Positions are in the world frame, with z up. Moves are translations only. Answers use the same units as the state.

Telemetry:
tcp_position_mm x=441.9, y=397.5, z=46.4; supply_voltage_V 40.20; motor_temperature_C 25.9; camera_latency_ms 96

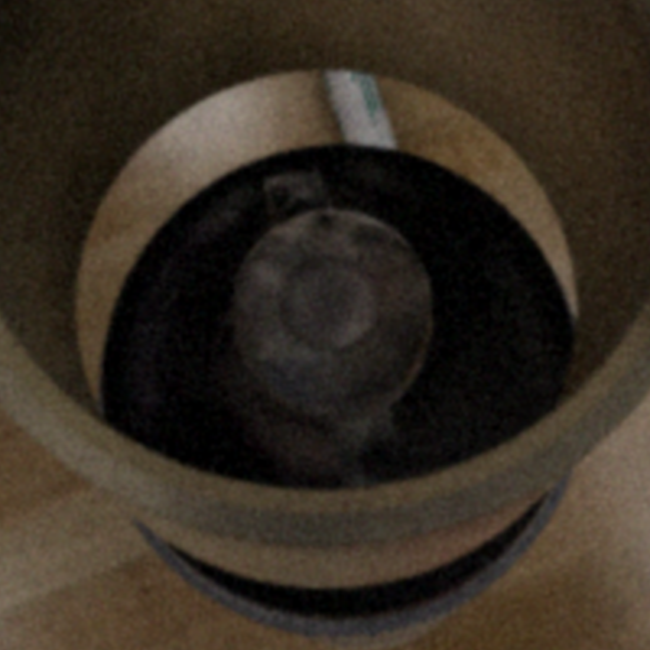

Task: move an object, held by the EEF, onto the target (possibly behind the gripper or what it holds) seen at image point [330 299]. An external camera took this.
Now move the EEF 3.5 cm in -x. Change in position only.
x=-35.0, y=0.0, z=0.0
